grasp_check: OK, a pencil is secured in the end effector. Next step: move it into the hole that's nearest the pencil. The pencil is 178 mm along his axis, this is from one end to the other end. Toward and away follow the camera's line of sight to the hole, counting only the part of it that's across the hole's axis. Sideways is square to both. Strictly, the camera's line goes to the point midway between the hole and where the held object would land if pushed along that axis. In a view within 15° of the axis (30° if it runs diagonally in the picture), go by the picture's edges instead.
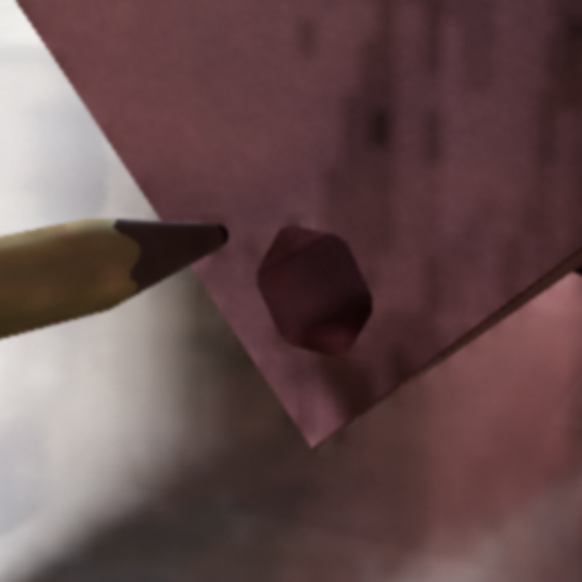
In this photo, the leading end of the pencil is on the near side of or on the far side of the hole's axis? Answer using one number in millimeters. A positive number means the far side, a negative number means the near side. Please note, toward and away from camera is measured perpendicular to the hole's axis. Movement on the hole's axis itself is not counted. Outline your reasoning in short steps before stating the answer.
Leading end at [223, 234], hole at [313, 291]
Gap along the axis ≈ 1.6 mm
Pushed straight in, it lands at [234, 229]
Its miss has a component of 42.9 px to the far side
Scale that way ≈ 8.91 px/mm
Offset = 42.9 / 8.91 = 4.8 mm
Answer: 4.8
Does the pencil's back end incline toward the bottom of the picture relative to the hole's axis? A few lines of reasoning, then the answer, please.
Leading end at [223, 234]
20 mm back along its center line: [69, 271]
If it were straight, that would be at [70, 309]
The difference has a component of 34.2 px toward the top of the picture
At about 12.82 px/mm, that's 34.2 / 12.82 = 2.7 mm
Its back end leans asin(2.7 / 20) = 8° that way, so its leading end points toward the bottom of the picture
Answer: no
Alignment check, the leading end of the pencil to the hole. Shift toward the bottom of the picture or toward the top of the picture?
down
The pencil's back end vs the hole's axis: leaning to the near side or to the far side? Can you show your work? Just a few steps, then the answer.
Leading end at [223, 234]
20 mm back along its center line: [69, 271]
If it were straight, that would be at [70, 309]
The difference has a component of 14.0 px to the near side
At about 9.19 px/mm, that's 14.0 / 9.19 = 1.5 mm
Its back end leans asin(1.5 / 20) = 4° that way, so its leading end points to the far side
Answer: near side
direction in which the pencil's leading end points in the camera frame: [0.52, 0.00, 0.85]
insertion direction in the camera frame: [0.52, -0.15, 0.84]
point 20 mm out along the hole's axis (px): [169, 373]
